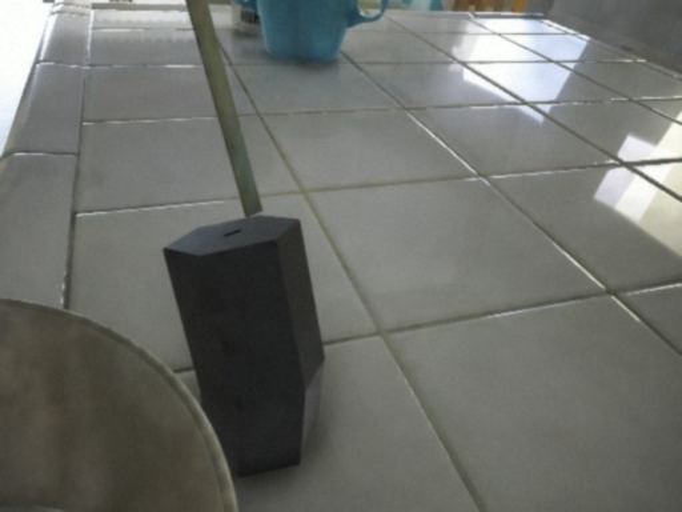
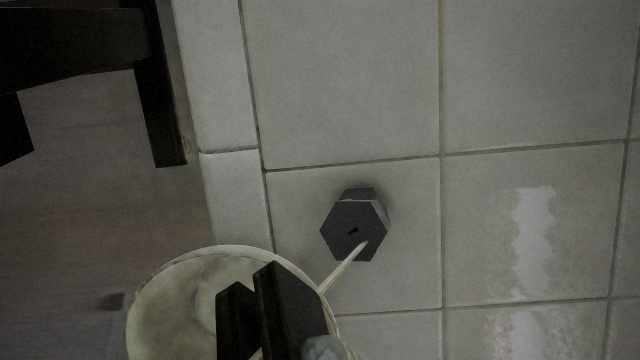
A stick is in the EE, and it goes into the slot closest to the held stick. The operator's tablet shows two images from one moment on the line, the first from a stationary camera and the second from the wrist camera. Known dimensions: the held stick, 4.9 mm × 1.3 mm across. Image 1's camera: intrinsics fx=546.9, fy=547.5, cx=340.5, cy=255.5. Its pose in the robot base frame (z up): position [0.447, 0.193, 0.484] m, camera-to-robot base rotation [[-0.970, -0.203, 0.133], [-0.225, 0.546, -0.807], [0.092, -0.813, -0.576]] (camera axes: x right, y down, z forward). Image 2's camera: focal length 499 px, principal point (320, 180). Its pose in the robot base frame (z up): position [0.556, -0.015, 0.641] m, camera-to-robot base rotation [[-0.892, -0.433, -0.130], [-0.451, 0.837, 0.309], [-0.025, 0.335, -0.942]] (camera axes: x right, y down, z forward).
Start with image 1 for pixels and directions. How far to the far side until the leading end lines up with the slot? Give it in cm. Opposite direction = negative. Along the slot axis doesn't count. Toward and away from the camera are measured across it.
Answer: +0.55
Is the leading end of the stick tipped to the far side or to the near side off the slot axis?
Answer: Far side
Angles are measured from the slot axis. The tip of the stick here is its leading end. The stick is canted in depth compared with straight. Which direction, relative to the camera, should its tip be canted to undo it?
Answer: Toward the camera
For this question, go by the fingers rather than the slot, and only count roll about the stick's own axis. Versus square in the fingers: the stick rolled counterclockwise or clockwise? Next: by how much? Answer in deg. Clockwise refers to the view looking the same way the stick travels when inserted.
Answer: 3.2° clockwise
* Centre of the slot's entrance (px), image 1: (232, 233)
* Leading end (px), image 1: (254, 213)
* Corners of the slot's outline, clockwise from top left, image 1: (221, 235), (239, 229), (243, 230), (226, 236)
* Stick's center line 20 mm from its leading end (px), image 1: (232, 134)
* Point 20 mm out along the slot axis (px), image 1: (215, 156)
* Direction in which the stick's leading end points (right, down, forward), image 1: [0.19, 0.91, 0.38]
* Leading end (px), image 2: (363, 243)
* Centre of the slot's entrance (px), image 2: (352, 231)
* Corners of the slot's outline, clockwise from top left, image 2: (347, 232), (356, 227), (358, 230), (349, 235)
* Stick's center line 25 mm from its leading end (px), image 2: (354, 253)
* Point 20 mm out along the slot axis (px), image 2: (348, 234)
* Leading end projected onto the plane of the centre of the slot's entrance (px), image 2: (364, 242)
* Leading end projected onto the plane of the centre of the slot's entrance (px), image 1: (258, 232)
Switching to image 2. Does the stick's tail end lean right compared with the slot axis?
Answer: No
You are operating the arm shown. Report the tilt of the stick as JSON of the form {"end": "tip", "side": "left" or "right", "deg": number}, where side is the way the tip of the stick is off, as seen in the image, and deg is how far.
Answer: {"end": "tip", "side": "right", "deg": 3.6}
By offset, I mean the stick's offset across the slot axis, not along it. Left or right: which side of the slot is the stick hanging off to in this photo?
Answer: right
